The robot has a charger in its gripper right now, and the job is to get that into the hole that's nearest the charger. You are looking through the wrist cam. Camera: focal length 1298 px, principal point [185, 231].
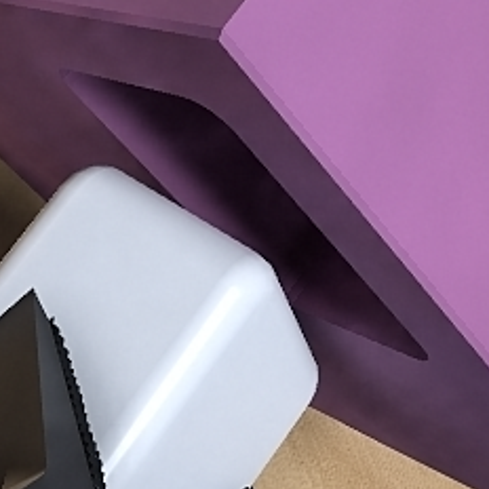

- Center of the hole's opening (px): [245, 217]
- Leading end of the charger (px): [221, 265]
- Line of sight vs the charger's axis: 78°
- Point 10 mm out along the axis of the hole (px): [180, 303]
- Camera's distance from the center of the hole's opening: 11.9 cm
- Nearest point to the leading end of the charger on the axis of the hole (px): [232, 233]
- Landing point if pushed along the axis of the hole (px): [232, 250]
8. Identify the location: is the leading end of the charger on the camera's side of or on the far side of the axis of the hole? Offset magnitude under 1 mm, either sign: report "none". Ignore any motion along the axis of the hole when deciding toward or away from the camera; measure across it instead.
Far side
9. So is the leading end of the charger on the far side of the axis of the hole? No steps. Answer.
Yes
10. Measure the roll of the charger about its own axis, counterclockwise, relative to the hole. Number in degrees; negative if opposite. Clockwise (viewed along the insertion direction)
-29
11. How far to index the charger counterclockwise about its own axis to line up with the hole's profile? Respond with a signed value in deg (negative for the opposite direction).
29
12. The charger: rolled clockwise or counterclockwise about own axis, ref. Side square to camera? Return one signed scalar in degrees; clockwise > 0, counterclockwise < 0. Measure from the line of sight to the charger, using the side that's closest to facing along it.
-24
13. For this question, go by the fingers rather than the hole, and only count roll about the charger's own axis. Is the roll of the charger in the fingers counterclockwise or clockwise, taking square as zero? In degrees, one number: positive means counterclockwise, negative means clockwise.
-25
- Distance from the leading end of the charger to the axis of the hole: 14 mm
